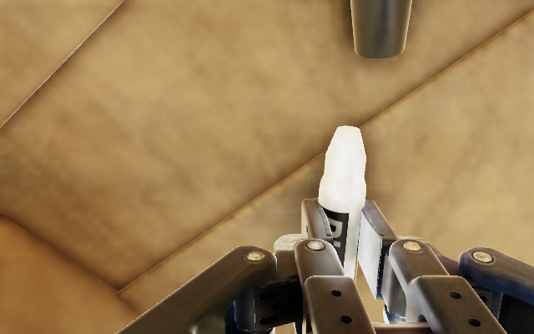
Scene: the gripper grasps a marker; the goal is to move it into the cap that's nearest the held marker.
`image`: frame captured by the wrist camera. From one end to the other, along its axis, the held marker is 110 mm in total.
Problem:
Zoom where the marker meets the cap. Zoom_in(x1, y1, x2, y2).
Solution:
zoom_in(210, 10, 480, 280)
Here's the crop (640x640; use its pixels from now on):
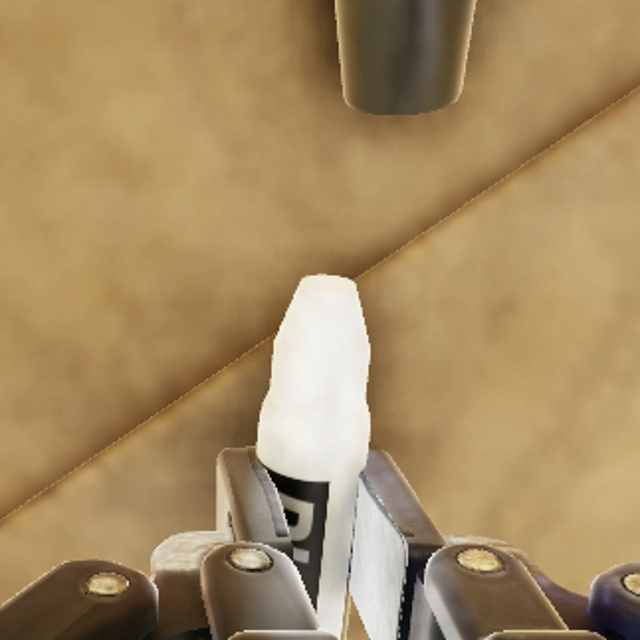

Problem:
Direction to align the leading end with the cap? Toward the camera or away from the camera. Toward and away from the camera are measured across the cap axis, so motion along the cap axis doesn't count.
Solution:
away

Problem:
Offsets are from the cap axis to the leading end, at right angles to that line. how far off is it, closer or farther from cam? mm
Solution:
closer, 4.5 mm

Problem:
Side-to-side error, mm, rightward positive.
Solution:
-9.8 mm

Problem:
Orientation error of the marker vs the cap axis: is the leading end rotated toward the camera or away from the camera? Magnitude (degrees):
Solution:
away, 10°

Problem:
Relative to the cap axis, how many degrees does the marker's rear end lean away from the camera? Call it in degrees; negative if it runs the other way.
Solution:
-10
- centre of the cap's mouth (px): (401, 95)
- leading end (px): (328, 283)
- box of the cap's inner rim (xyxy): [345, 78, 458, 113]
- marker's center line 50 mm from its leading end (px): (299, 567)
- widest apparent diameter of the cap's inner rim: 113 px
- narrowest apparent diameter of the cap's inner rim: 34 px
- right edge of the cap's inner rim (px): (458, 92)
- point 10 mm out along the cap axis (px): (399, 165)
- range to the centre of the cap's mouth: 14.3 cm
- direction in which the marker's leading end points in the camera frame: [0.02, -0.92, -0.40]
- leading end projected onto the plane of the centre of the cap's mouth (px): (326, 109)
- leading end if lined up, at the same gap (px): (395, 268)
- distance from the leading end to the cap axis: 10.8 mm
